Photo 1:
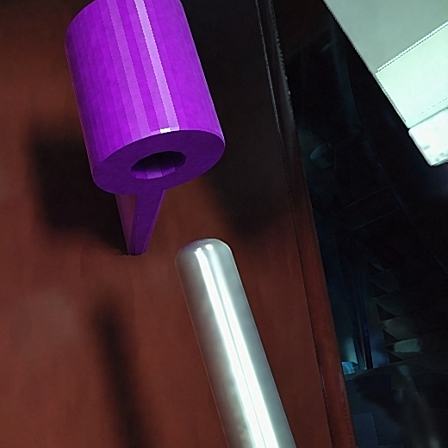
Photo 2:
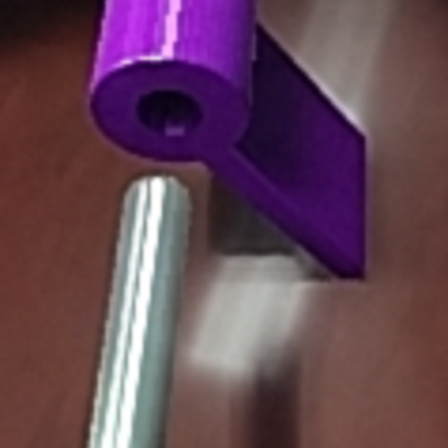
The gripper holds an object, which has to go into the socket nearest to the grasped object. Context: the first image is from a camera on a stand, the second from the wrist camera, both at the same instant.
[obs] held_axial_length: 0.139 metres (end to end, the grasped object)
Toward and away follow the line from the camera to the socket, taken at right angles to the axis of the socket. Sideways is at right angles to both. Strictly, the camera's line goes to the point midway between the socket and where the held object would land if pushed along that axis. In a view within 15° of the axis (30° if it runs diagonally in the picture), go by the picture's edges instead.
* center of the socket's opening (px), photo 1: (158, 165)
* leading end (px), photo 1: (198, 244)
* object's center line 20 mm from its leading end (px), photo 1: (231, 351)
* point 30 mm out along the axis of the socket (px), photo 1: (196, 310)
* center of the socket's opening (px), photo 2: (169, 112)
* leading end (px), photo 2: (159, 188)
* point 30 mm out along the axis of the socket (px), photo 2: (149, 265)
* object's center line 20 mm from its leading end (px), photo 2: (146, 296)
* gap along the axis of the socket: 19 mm
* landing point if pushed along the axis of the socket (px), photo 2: (171, 96)
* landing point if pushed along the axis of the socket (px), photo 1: (173, 155)

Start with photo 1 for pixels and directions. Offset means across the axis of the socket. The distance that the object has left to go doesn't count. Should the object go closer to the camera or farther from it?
Farther

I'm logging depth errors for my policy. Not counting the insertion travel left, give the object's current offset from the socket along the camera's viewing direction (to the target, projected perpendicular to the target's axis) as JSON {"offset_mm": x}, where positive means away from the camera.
{"offset_mm": -2}

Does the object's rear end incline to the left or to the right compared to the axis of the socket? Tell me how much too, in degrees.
2 deg right

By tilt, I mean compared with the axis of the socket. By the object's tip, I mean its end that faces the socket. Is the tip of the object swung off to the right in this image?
No.

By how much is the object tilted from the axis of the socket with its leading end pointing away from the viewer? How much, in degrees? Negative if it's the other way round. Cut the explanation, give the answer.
+1
